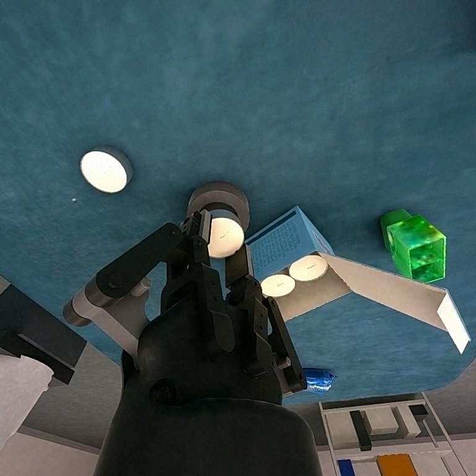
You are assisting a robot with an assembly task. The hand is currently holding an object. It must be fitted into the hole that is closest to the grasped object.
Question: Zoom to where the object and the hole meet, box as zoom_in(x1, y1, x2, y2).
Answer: zoom_in(140, 140, 270, 270)
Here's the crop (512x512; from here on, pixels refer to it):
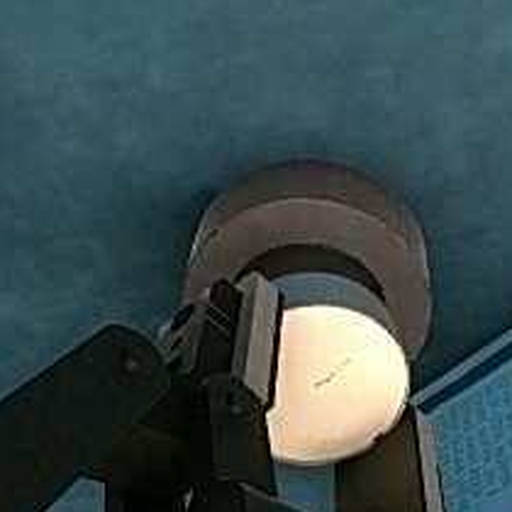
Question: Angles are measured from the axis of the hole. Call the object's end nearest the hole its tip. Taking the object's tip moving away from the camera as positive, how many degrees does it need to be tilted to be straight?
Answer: -8°
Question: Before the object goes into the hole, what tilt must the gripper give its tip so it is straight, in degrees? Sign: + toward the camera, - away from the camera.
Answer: +8°
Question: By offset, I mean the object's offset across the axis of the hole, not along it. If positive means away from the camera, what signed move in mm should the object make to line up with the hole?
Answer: +11.4 mm
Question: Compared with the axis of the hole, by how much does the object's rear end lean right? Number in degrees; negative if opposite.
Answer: 7
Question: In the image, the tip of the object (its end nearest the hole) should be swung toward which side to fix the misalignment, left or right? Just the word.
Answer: right
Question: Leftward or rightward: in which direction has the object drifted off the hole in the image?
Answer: Rightward
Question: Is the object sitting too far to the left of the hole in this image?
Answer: No
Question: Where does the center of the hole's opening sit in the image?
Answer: (307, 313)
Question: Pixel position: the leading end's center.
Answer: (310, 352)
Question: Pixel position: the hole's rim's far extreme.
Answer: (302, 375)
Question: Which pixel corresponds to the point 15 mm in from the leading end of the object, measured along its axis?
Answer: (316, 389)
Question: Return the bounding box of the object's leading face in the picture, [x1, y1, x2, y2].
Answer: [220, 271, 397, 426]
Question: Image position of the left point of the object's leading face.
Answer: (220, 350)
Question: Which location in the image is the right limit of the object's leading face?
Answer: (397, 354)
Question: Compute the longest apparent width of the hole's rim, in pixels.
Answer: 160 px
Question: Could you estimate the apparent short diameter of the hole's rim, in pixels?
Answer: 132 px
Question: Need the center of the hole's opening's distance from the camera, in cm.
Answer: 22.7 cm
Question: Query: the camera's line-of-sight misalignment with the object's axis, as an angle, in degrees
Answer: 30°
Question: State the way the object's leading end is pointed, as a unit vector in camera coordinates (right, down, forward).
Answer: [-0.16, -0.52, 0.84]
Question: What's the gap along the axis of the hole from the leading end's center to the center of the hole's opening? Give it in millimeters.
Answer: 31.7 mm
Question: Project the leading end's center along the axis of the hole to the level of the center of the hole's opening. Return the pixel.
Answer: (316, 274)
